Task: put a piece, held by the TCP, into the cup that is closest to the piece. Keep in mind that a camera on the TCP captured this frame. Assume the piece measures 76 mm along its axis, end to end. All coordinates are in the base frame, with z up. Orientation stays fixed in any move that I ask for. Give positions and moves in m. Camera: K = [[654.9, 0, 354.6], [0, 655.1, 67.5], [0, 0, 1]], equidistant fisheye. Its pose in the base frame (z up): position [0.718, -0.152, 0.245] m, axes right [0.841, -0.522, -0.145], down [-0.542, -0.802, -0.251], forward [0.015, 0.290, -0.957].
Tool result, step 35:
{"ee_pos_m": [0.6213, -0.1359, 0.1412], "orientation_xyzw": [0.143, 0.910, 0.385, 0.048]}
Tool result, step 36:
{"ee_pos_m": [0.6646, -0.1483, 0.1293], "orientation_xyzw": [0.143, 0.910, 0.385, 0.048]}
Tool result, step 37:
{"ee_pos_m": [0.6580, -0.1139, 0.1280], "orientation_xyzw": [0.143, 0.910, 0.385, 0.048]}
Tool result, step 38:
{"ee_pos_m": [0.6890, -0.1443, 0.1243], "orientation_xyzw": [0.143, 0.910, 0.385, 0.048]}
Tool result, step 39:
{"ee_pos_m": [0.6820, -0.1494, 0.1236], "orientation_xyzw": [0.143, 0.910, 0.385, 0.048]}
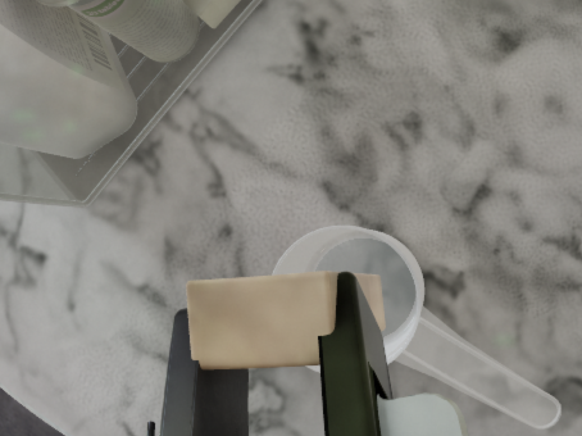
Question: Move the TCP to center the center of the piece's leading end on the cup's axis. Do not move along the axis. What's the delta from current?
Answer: [-0.0018, 0.0004, 0.0000]
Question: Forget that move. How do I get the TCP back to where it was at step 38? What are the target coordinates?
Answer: [0.6890, -0.1443, 0.1243]
